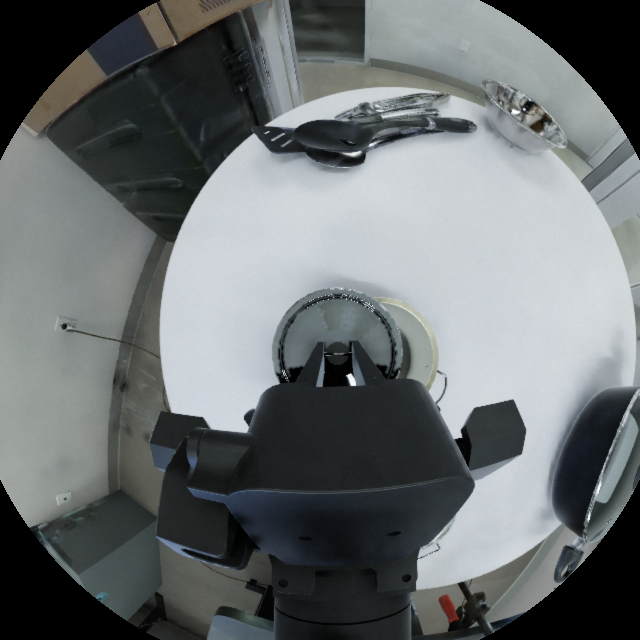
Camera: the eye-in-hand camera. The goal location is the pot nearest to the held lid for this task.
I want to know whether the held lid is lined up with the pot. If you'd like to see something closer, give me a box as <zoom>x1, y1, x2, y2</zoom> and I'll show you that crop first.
<zoom>160, 140, 520, 500</zoom>
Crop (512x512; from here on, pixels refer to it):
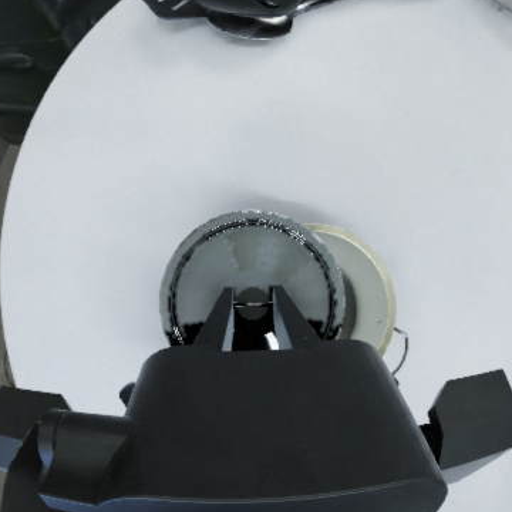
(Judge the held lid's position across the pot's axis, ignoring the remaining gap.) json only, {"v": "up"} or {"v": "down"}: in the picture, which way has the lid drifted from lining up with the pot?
{"v": "up"}
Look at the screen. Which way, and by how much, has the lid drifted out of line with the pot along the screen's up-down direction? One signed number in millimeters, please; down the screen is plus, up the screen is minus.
-5 mm
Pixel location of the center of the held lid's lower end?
[252, 303]
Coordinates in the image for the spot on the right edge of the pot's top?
[397, 307]
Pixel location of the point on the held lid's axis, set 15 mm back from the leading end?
[253, 304]
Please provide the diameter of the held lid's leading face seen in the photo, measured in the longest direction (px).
185
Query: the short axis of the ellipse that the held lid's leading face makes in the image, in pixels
182
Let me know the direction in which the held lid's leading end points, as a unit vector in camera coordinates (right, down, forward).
[0.05, 0.09, 0.99]
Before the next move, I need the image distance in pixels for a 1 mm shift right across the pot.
1.8
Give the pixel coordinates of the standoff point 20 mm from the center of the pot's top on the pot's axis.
[320, 310]
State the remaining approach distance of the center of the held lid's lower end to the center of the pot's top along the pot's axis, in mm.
Unclear from nearly end-on: about 0 to 17 mm. A look from the side would settle it.
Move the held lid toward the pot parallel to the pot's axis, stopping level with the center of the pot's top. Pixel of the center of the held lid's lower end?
[252, 303]
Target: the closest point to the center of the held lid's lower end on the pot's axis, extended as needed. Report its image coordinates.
[315, 310]
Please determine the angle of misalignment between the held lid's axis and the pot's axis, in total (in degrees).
4
